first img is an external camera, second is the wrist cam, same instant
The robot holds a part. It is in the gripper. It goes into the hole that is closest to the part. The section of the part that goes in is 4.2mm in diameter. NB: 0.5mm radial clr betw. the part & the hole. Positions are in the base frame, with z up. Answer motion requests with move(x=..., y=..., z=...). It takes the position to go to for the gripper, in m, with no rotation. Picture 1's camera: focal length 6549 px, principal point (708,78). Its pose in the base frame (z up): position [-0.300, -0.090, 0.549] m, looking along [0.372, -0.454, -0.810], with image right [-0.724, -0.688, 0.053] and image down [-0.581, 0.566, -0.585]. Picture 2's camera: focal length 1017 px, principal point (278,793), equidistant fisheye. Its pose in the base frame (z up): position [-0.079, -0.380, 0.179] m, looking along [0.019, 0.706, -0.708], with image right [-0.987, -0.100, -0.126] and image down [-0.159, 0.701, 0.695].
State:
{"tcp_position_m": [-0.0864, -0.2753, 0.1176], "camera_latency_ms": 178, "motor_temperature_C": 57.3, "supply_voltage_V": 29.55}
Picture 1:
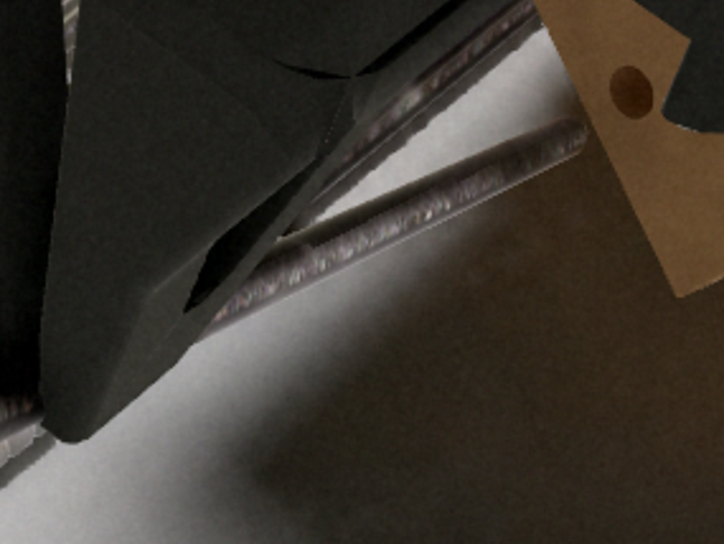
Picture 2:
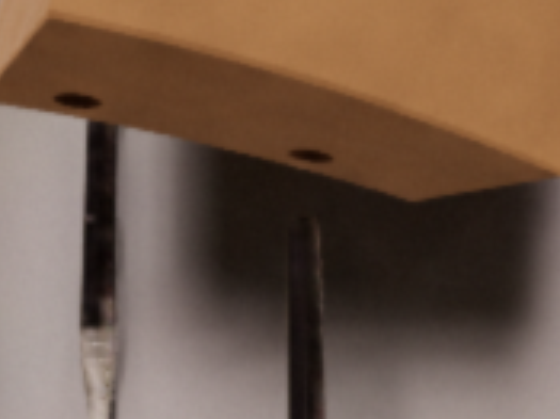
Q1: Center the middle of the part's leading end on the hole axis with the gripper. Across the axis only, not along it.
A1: move(x=-0.0863, y=-0.2763, z=0.1196)
